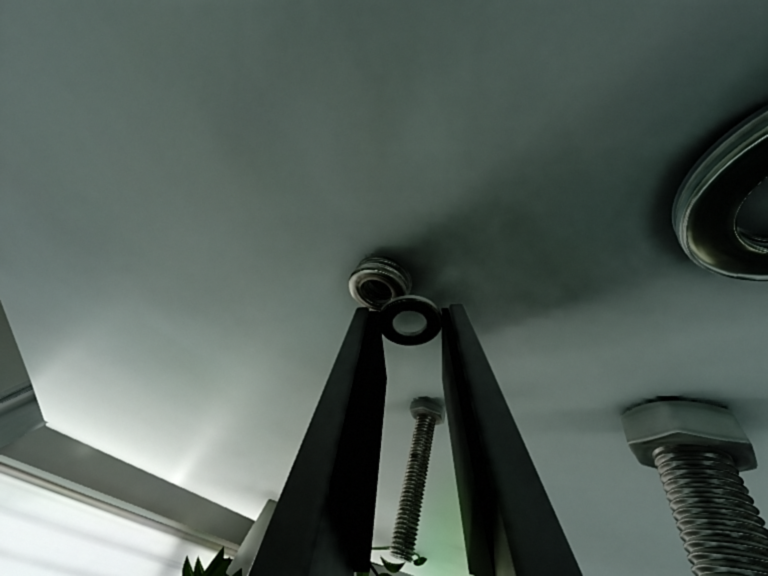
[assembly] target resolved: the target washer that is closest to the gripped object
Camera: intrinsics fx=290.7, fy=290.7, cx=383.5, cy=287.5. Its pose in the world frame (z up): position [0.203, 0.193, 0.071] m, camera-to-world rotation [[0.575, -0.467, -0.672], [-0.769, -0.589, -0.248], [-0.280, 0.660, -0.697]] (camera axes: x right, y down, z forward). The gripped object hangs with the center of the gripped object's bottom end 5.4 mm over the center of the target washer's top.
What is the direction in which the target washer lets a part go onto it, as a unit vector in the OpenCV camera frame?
[0.28, -0.66, 0.70]
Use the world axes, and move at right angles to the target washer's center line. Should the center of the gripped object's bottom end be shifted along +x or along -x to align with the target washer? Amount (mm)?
4.8 mm -x
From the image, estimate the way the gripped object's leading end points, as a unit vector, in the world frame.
[-0.23, 0.10, -0.97]
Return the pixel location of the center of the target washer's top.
(376, 292)
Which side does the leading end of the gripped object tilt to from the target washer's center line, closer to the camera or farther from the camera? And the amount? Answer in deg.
10.0° farther
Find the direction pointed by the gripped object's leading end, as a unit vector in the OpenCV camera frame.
[0.06, -0.59, 0.81]
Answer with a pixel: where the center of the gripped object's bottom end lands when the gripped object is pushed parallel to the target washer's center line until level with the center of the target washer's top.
(413, 307)
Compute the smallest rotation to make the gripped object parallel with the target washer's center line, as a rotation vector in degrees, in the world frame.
[-6, -13, 0]
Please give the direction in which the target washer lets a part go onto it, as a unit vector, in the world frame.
[0.00, 0.00, -1.00]
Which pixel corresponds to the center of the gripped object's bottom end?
(409, 319)
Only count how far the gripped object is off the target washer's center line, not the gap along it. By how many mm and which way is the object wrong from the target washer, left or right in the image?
13.0 mm right
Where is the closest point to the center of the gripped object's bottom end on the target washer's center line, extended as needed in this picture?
(370, 304)
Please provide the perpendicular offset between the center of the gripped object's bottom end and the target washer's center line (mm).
13.0
